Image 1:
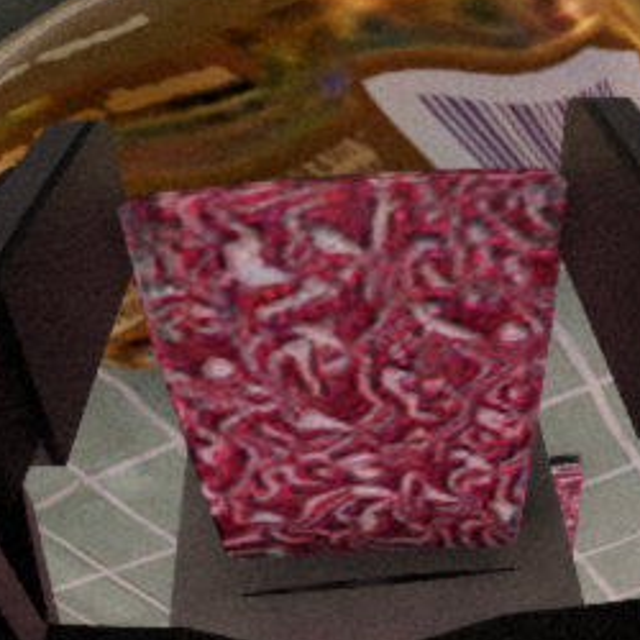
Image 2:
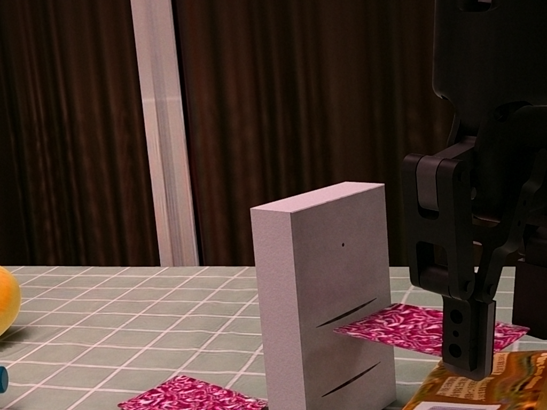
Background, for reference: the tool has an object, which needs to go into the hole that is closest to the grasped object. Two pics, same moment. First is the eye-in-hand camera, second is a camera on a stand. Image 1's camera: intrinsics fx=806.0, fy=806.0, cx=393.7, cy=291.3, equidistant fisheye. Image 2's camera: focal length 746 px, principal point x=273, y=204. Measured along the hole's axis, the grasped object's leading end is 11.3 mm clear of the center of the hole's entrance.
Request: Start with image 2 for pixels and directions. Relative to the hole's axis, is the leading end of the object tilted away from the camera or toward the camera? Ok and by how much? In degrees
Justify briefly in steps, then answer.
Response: If it were straight, the object would be seen about 55° from end-on
It's seen about 52° from end-on
Its back end leans 55 - 52 = 3° toward the camera, so its leading end points away from the camera
Final answer: away, 3 degrees
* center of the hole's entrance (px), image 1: x=376, y=581
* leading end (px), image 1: x=372, y=554
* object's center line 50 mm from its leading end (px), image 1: x=356, y=384
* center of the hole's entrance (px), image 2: x=347, y=313
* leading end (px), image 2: x=363, y=317
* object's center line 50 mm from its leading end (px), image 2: x=440, y=332
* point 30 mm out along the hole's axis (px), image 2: x=391, y=322
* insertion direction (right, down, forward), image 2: [-0.73, -0.06, 0.68]
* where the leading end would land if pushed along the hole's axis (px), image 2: x=347, y=313
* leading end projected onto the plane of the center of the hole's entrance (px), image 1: x=377, y=581
